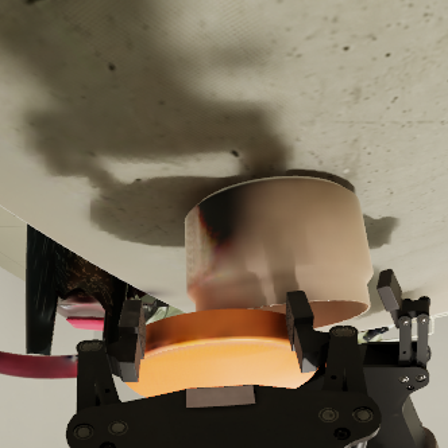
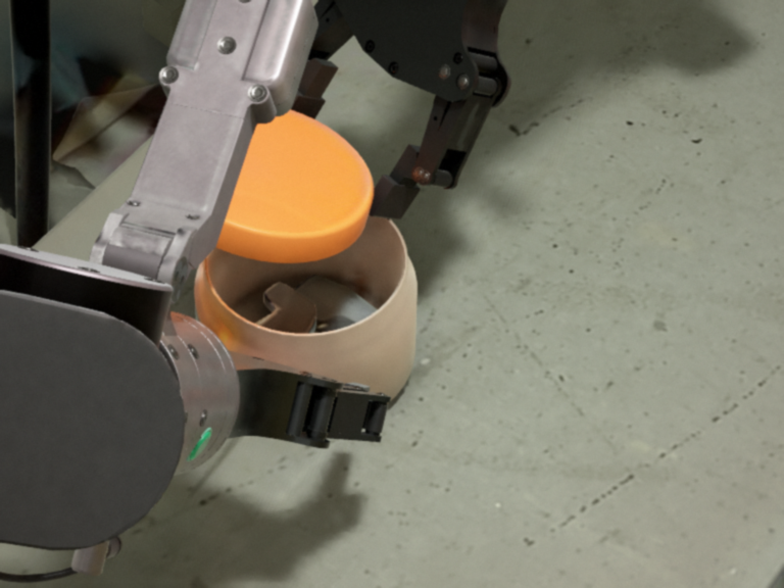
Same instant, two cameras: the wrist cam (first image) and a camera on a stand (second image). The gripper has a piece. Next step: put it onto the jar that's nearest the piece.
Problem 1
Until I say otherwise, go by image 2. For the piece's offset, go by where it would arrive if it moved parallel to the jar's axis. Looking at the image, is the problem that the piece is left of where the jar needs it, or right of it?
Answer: It's left of it.

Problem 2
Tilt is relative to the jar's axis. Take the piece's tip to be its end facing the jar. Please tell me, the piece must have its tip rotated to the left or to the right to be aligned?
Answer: To the right.

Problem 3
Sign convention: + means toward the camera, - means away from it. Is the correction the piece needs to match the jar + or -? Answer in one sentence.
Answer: The correction is +.

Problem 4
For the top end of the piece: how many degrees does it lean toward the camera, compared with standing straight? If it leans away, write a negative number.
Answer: -9°
